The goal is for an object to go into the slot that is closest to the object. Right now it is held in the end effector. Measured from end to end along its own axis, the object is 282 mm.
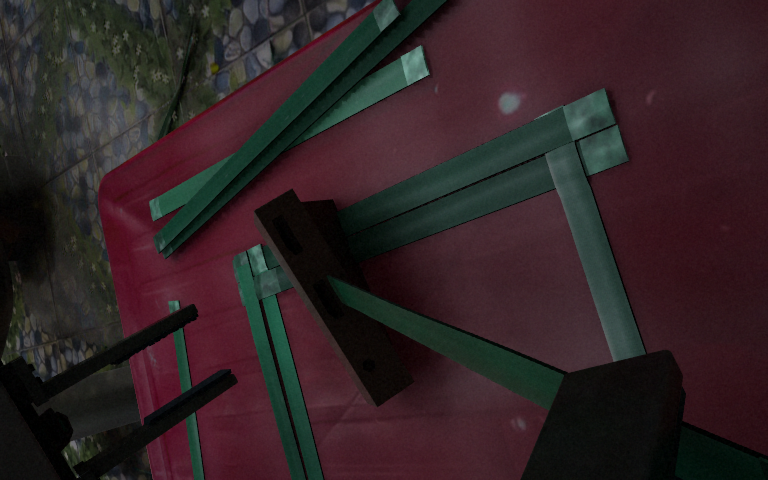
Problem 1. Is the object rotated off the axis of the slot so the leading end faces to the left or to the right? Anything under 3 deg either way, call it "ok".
Left
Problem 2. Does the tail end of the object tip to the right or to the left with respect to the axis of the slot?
Right
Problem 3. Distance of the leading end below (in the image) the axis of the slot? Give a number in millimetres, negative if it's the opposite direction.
-5.1
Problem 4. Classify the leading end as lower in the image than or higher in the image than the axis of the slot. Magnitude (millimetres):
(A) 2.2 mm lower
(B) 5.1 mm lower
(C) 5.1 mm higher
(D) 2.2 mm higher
C
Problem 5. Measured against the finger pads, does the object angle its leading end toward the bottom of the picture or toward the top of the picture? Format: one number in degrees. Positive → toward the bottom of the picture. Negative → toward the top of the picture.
0
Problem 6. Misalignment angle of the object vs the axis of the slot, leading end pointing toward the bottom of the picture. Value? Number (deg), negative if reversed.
-11
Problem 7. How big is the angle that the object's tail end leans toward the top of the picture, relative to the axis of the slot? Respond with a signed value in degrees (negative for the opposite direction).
-11
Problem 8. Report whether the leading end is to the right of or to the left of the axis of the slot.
Right
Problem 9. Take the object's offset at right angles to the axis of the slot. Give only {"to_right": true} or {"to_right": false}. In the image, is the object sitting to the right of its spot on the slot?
{"to_right": true}
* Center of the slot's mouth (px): [327, 300]
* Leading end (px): [334, 289]
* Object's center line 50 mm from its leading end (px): [362, 302]
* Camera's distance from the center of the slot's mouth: 36.0 cm
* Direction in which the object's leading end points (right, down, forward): [-0.29, -0.05, 0.96]
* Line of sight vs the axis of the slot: 7 deg
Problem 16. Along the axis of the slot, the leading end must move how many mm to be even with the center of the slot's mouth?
Can't tell exactly when looking along the axis: about 0 to 24 mm. A side view would settle it.
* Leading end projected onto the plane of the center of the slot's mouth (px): [334, 289]
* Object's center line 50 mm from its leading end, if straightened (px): [346, 278]
